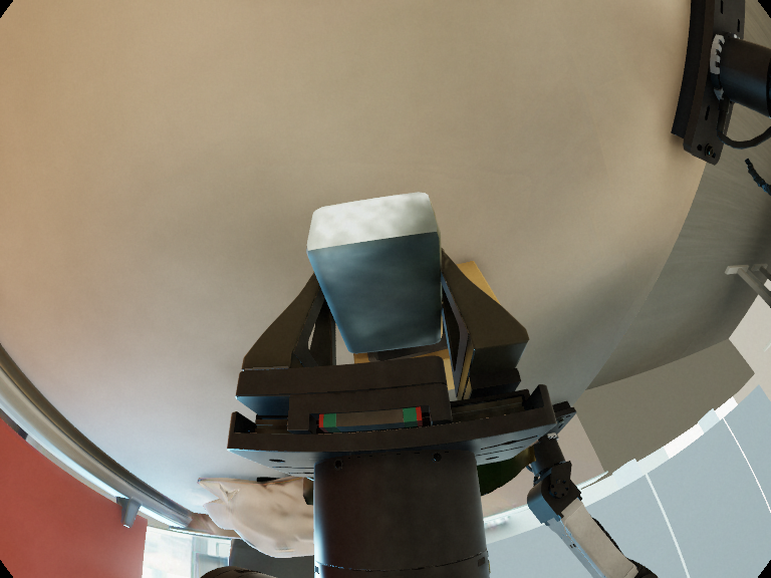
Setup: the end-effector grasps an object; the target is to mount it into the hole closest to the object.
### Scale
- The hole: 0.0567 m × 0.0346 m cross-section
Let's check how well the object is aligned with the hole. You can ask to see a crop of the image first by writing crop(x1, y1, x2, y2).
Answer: crop(270, 130, 590, 450)
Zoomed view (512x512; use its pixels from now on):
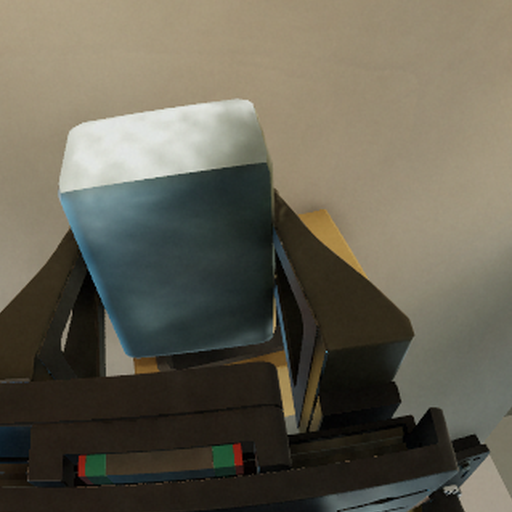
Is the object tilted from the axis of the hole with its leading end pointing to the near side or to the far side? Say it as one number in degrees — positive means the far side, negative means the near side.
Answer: +7.7
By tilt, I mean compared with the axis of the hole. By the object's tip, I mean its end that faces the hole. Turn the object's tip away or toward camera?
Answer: toward
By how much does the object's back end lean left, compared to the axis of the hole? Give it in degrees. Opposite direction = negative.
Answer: -1.1
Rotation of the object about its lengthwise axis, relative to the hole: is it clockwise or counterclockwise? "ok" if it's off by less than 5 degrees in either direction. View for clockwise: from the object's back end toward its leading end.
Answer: clockwise
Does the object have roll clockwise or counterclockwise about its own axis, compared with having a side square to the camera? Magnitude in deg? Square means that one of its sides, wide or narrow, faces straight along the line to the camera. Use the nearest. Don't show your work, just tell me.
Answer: 5.6 degrees clockwise
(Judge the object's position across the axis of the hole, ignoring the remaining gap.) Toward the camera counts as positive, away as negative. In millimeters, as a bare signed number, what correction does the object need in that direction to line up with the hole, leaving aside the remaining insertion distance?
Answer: -9.4
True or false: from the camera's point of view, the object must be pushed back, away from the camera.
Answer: True
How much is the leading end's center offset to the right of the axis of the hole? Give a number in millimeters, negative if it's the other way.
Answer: -12.2
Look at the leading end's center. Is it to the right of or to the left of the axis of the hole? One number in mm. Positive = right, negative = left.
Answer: -12.2
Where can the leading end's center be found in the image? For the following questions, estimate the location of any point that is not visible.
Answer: (197, 318)
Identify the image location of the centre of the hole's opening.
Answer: (230, 324)
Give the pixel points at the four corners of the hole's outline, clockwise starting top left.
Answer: (158, 310), (284, 280), (309, 338), (168, 372)
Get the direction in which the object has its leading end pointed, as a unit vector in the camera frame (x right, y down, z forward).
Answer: [0.14, 0.66, 0.74]
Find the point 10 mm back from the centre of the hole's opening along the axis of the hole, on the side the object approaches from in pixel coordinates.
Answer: (227, 307)
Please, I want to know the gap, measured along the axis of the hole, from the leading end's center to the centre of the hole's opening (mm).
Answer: 17.3
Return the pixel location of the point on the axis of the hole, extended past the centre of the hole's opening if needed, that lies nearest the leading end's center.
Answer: (225, 294)
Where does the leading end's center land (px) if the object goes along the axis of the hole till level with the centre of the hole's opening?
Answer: (204, 347)
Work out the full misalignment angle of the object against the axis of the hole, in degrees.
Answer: 7.8
